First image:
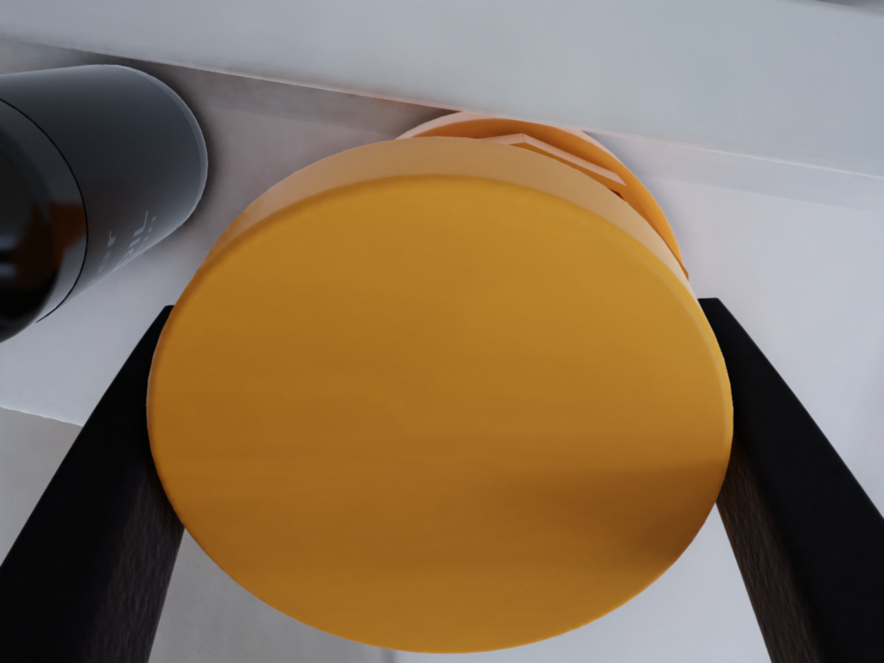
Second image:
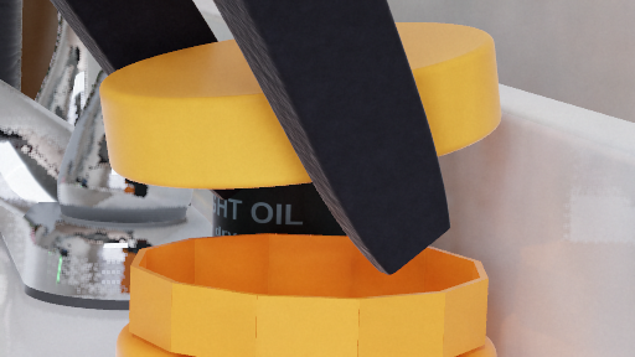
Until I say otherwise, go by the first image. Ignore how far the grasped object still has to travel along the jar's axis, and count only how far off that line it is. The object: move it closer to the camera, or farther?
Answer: Farther
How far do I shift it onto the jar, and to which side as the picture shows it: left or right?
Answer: 8 mm to the right
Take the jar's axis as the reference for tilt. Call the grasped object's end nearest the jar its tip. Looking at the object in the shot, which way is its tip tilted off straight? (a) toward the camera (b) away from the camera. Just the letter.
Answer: a
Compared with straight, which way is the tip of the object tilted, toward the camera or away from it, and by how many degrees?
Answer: Toward the camera, 10°
